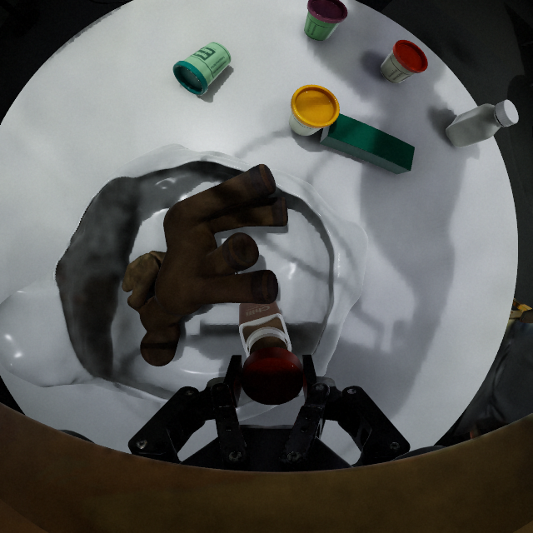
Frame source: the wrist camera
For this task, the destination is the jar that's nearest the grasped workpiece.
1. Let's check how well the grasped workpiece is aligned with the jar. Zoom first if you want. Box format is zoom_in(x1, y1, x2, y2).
zoom_in(220, 300, 320, 400)
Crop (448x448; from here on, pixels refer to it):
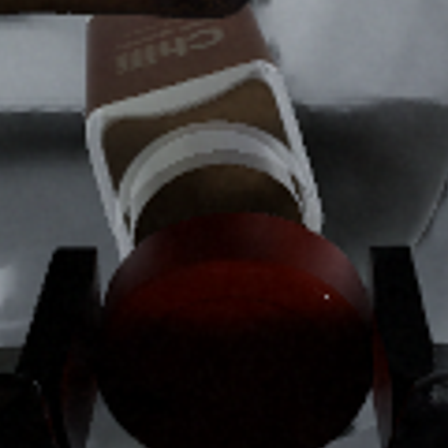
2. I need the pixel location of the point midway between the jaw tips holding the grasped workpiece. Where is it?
(236, 288)
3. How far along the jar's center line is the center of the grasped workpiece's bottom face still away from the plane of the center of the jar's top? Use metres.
0.0296 m
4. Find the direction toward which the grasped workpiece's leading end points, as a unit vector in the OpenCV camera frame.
[0.05, -0.24, 0.97]
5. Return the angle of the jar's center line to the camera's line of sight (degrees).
28°
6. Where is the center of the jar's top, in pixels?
(220, 242)
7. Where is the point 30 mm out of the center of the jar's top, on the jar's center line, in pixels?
(238, 323)
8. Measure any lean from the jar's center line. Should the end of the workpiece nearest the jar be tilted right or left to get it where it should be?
left
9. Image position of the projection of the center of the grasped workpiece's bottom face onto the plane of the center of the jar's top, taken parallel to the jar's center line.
(219, 241)
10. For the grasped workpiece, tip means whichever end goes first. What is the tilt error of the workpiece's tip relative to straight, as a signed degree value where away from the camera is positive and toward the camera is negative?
-3°
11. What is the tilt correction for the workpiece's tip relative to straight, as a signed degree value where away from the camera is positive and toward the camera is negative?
+3°
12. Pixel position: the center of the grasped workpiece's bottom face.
(236, 321)
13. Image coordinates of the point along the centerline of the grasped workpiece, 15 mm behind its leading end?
(233, 376)
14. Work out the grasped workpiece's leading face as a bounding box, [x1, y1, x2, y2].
[103, 210, 369, 420]
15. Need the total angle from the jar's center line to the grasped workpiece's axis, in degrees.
9°
